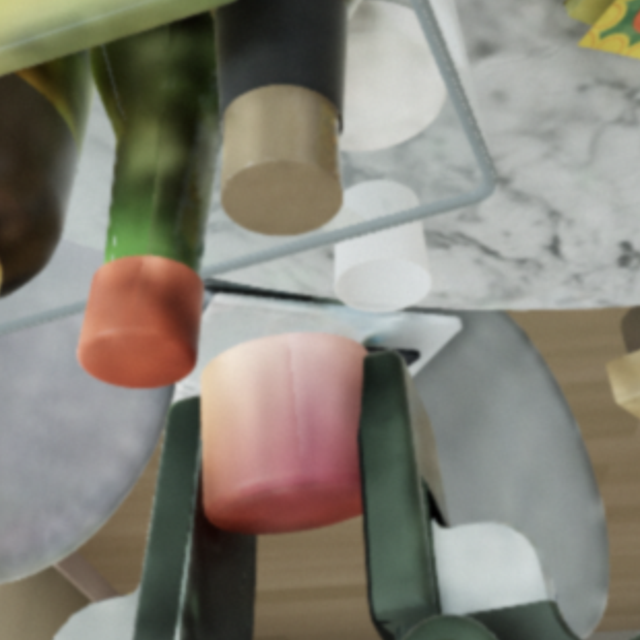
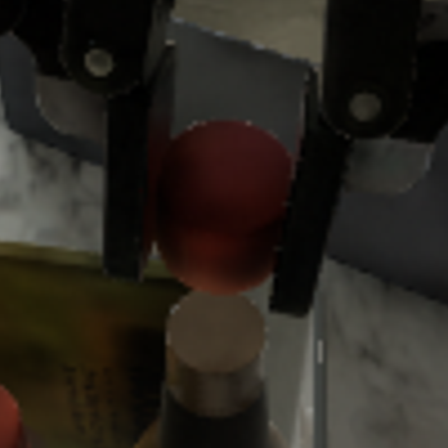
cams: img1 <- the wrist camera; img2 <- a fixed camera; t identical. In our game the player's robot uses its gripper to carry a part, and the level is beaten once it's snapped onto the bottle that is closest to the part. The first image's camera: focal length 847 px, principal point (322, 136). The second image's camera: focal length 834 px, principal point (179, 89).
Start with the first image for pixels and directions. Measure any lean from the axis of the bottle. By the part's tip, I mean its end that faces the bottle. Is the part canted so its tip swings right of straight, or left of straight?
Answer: Left
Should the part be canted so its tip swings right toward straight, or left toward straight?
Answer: Right
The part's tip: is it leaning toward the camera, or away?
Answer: toward
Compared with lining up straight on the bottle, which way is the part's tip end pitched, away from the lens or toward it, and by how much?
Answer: Toward the lens, 4°
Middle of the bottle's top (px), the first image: (282, 200)
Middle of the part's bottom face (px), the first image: (285, 370)
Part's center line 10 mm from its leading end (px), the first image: (293, 438)
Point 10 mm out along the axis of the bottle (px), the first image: (281, 248)
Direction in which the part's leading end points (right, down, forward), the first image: [-0.14, -0.78, 0.61]
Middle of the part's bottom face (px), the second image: (220, 234)
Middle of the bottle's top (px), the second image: (216, 328)
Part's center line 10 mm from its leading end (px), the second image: (224, 204)
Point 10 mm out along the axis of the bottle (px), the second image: (216, 301)
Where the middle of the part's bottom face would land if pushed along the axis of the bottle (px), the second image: (219, 328)
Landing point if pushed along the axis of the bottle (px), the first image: (285, 199)
